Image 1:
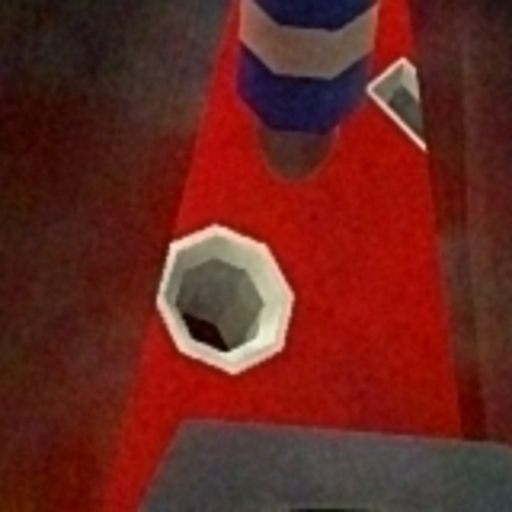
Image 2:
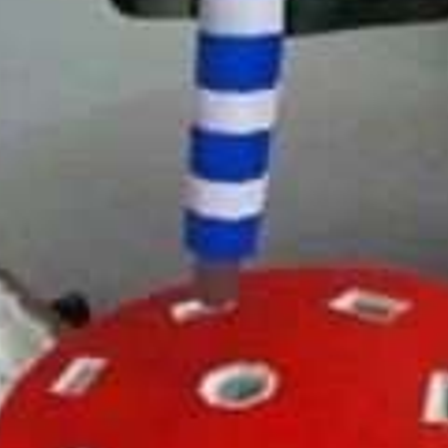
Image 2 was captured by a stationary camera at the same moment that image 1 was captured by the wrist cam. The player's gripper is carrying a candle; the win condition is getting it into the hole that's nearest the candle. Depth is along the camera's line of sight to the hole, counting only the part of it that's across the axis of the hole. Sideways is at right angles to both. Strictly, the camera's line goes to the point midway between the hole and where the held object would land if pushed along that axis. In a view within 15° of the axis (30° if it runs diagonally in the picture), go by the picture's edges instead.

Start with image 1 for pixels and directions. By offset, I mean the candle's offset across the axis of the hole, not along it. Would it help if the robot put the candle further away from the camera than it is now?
No

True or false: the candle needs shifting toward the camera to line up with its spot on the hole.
True

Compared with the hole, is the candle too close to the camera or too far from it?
Too far

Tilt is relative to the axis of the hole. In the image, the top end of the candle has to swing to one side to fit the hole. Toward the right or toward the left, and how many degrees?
Toward the right, 15°

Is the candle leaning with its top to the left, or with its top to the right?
Top to the left
